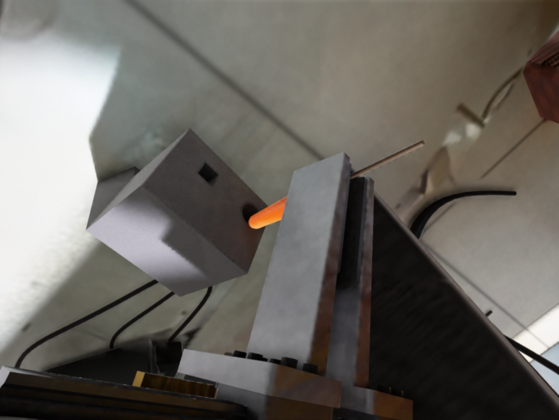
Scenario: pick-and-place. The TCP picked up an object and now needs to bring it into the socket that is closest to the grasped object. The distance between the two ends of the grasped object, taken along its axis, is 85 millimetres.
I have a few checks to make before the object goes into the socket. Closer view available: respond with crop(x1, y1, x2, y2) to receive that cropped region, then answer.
crop(210, 170, 310, 270)
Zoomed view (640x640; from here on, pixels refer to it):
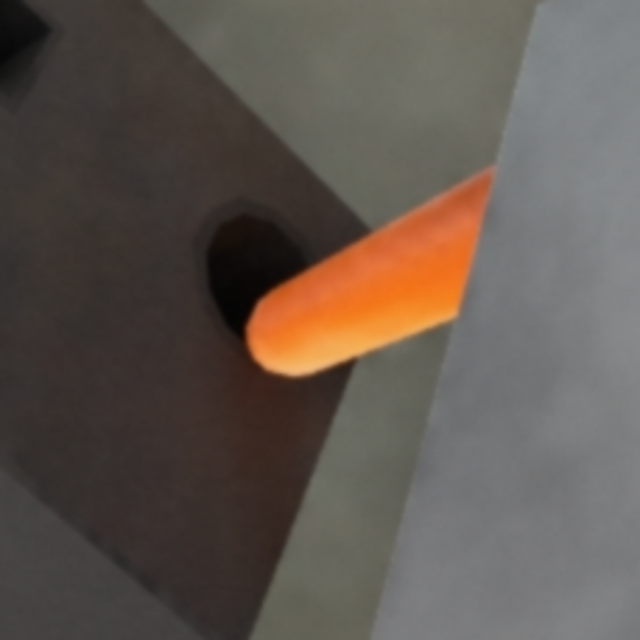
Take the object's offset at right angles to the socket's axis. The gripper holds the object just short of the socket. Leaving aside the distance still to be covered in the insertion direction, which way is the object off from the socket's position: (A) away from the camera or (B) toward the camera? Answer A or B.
B
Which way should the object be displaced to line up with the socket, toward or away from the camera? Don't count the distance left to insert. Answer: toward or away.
away
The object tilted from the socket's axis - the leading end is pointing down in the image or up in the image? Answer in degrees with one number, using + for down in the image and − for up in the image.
0.1
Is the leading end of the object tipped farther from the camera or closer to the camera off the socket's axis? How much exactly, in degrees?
closer, 0.5°
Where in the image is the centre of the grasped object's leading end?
[270, 341]
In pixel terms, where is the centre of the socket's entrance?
[264, 286]
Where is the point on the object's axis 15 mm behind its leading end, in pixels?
[412, 274]
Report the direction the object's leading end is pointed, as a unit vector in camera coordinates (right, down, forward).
[-0.73, 0.35, 0.59]
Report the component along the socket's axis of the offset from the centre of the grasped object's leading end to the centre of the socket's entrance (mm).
2 mm
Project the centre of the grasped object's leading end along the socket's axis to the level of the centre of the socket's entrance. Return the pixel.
[254, 349]
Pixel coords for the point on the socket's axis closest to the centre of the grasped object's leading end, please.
[279, 278]
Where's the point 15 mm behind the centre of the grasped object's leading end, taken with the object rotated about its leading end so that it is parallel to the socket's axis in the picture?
[411, 275]
